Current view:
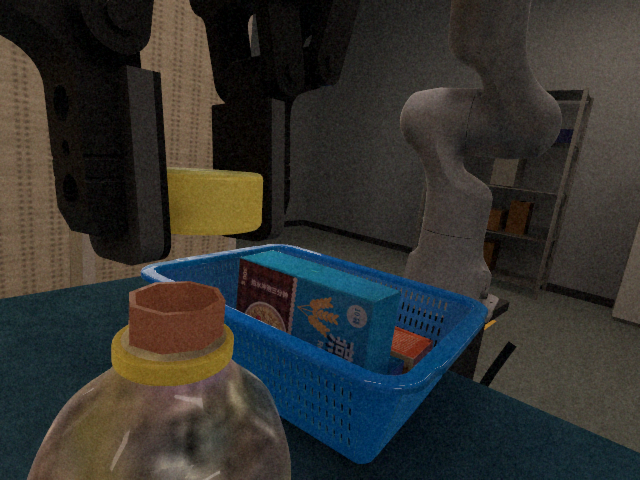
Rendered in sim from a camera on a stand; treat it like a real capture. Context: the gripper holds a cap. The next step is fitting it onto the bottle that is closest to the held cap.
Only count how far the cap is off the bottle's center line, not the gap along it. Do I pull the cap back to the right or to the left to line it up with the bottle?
left
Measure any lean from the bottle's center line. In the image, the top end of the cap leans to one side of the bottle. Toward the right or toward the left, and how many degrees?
Toward the left, 2°
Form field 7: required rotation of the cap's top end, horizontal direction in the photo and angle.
Right, 2°
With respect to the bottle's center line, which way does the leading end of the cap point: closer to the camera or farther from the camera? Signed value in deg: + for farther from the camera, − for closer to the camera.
-2
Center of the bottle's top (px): (177, 296)
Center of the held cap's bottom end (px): (201, 225)
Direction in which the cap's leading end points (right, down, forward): [-0.07, 0.98, 0.18]
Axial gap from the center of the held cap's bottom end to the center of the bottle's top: 19.1 mm
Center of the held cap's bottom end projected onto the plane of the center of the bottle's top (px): (197, 297)
